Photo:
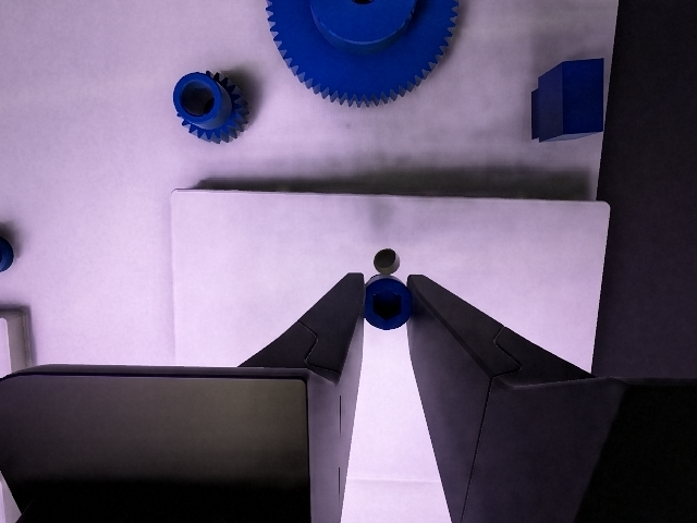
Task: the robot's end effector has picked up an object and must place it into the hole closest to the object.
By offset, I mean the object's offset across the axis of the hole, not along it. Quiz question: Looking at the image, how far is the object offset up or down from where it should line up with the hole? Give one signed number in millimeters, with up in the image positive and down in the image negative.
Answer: -5 mm
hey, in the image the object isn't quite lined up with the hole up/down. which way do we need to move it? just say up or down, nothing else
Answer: up
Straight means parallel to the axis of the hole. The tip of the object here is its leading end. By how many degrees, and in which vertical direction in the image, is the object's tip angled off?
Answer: 3.5° down
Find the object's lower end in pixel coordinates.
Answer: (380, 287)
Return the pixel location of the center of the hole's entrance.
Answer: (386, 261)
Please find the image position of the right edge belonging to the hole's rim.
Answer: (400, 261)
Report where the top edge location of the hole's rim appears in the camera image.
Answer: (387, 248)
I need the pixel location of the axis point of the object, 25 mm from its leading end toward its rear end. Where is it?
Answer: (385, 301)
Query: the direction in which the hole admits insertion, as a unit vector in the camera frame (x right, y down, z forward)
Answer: [0.01, -0.15, 0.99]
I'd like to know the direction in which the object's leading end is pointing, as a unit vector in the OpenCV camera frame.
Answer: [0.02, -0.09, 1.00]
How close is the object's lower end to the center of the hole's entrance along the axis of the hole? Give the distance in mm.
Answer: Hard to tell from nearly end-on: about 3 to 19 mm. A side view would settle it.
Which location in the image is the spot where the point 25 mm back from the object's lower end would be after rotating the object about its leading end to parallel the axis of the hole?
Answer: (386, 307)
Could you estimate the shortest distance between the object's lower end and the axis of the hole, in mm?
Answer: 6 mm
